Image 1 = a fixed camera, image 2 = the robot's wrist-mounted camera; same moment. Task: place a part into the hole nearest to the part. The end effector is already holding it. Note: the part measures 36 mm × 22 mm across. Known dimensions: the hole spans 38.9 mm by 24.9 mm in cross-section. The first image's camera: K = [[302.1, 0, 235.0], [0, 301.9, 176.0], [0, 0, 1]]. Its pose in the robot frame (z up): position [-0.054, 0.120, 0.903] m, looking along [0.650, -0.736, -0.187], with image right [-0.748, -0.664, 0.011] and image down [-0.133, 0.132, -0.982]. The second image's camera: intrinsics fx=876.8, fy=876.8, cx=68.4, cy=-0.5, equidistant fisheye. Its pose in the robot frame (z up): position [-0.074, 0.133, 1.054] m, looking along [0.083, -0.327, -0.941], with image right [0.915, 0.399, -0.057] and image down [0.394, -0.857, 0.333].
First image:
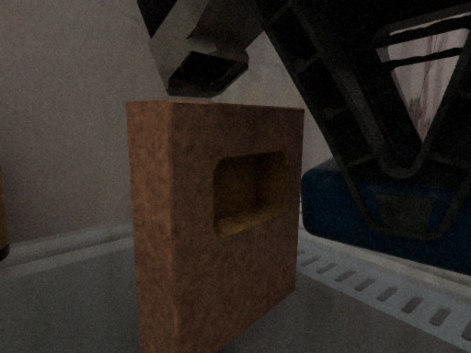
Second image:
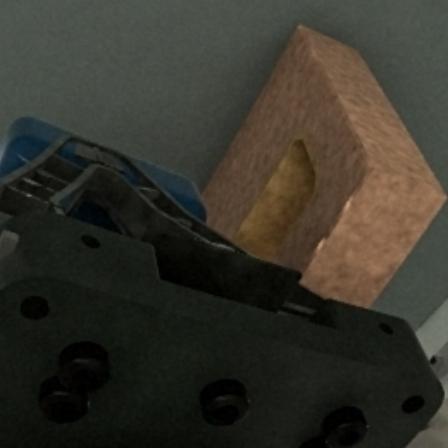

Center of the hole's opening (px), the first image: x=254, y=190
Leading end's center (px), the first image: x=322, y=187
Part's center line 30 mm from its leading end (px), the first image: x=421, y=200
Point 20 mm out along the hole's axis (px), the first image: x=308, y=201
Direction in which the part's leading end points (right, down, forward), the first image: [-0.75, -0.11, 0.66]
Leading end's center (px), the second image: x=176, y=257
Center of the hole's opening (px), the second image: x=268, y=221
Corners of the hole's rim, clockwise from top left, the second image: x=299, y=131, x=319, y=184, x=234, y=311, x=225, y=251
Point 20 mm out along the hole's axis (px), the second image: x=194, y=192
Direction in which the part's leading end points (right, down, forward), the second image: [0.92, 0.39, 0.11]
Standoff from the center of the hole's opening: 16 mm
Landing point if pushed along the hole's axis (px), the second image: x=232, y=277
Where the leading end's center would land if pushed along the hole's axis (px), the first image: x=283, y=180
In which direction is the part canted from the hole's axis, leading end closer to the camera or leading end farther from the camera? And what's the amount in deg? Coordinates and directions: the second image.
Farther, 1 deg
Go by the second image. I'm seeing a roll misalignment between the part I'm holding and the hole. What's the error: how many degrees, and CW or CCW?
9° CCW
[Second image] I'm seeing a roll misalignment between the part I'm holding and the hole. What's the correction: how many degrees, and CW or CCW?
9° CW
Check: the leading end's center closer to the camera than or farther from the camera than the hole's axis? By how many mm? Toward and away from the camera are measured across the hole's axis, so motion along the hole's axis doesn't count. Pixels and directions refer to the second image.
Farther, 8 mm
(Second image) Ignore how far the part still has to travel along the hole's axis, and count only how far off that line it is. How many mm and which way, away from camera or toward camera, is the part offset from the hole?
8 mm away from the camera.
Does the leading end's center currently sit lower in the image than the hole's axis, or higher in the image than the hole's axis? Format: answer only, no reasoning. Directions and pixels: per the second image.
Lower
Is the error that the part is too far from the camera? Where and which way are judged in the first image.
Yes
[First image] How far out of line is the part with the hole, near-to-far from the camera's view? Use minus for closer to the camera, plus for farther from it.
+17 mm
